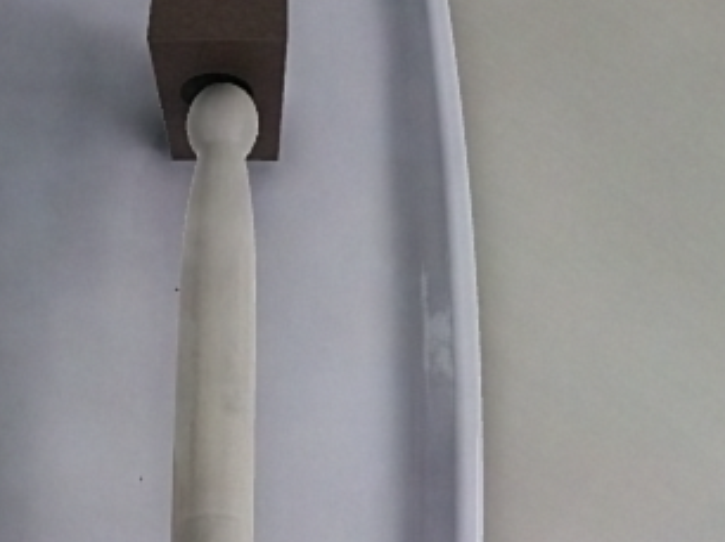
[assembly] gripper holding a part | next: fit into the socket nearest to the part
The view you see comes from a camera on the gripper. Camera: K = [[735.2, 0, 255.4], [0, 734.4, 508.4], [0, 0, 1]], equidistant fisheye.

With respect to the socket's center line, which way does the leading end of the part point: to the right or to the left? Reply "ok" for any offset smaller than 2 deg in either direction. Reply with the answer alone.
ok

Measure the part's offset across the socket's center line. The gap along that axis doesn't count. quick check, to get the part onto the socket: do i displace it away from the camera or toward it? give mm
away from the camera, 3.2 mm

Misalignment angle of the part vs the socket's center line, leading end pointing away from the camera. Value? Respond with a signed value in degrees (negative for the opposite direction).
4

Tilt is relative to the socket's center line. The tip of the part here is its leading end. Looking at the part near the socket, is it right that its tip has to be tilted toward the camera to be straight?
Yes

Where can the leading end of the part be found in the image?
[223, 88]

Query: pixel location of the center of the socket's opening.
[216, 93]

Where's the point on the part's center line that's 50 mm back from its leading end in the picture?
[217, 303]

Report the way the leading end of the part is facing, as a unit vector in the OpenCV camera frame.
[0.01, -1.00, 0.10]

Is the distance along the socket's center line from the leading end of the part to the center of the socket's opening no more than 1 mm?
yes

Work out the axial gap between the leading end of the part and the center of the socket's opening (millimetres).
0.8 mm

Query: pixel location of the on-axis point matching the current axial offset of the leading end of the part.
[216, 96]

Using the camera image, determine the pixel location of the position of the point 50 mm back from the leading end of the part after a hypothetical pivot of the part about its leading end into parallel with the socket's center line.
[215, 309]

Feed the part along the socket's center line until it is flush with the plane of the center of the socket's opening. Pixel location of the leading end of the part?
[223, 85]

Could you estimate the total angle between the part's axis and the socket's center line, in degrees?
4 deg
